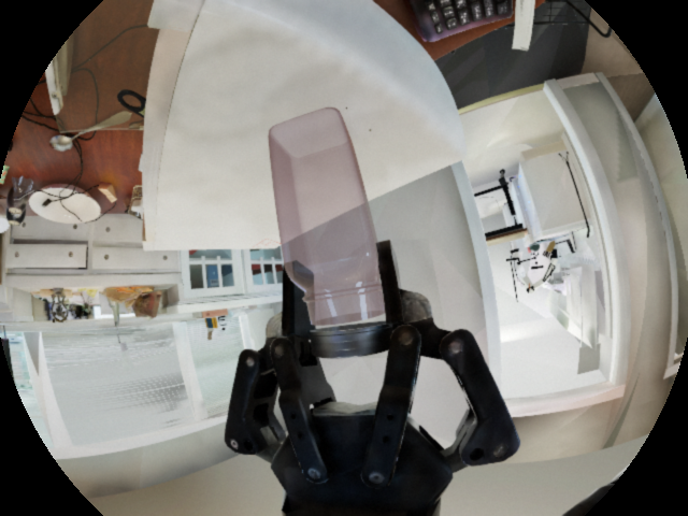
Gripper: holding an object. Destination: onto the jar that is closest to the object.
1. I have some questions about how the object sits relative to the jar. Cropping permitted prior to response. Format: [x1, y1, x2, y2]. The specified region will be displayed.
[260, 260, 400, 400]
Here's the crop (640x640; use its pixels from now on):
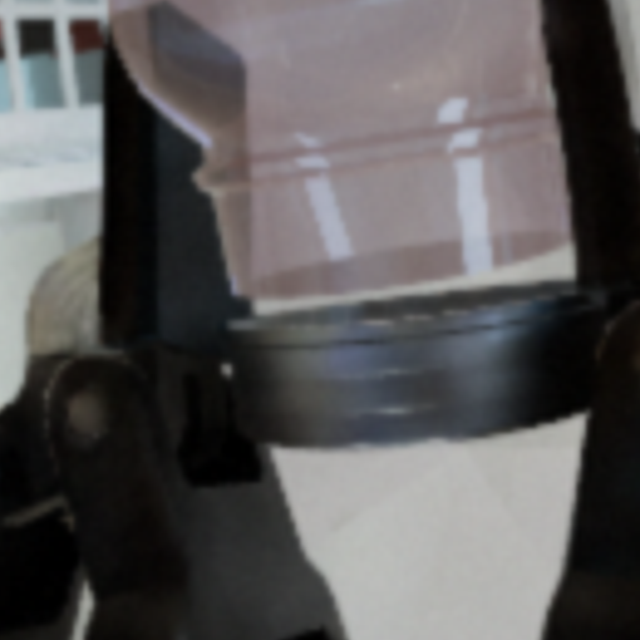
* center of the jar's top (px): (406, 264)
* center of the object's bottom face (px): (415, 303)
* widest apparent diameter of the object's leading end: 407 px
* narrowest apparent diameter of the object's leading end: 25 px
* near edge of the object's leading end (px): (418, 317)
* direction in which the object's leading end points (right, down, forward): [-0.12, -0.97, 0.22]
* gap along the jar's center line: 5 mm
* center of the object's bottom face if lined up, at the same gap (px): (413, 306)
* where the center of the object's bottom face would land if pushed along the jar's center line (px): (408, 261)
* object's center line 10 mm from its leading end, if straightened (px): (429, 391)

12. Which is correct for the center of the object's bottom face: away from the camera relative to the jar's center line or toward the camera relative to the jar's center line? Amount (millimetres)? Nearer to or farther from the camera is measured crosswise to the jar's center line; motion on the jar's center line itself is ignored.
Hard to tell from this view: somewhere between 3 mm toward and 17 mm away. I'd look again from closer, or from another side.

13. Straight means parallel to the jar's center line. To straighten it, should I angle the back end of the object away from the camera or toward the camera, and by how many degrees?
Away from the camera, 5.3 degrees

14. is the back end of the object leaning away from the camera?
no

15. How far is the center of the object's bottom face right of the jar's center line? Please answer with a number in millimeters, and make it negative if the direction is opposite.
0

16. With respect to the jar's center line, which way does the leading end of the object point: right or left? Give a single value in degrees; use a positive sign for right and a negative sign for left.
2.5

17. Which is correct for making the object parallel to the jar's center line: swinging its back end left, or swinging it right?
right
